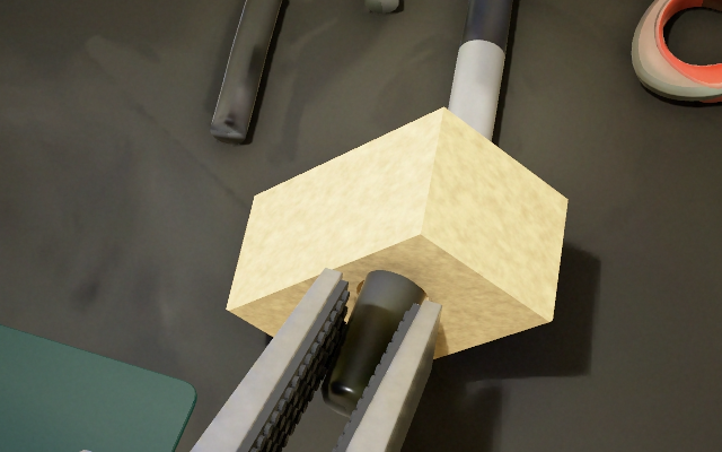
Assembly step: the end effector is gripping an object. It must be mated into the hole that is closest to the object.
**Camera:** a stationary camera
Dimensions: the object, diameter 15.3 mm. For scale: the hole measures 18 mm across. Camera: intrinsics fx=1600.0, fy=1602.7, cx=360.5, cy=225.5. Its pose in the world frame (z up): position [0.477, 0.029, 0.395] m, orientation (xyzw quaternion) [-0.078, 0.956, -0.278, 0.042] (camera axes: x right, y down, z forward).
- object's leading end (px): (395, 288)
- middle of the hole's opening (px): (392, 295)
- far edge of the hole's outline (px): (389, 313)
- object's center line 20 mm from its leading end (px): (365, 358)
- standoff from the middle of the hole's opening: 2.1 mm
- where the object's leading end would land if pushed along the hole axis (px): (396, 280)
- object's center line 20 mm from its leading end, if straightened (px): (381, 360)
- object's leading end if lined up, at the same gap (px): (391, 303)

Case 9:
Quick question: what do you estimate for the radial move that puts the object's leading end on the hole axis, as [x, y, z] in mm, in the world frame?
[1.2, 0.0, -7.5]

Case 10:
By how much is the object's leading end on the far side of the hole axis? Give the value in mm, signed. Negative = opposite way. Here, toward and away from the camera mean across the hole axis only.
-7.5

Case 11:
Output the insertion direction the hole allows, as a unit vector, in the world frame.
[0.00, -1.00, 0.00]

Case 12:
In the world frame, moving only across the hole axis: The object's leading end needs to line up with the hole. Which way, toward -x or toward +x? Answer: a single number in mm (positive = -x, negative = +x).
-1.2

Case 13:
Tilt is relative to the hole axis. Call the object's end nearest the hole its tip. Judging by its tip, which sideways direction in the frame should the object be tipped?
Left

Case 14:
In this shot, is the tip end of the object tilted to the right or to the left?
It's tilted to the right.
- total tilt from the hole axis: 11.2 degrees
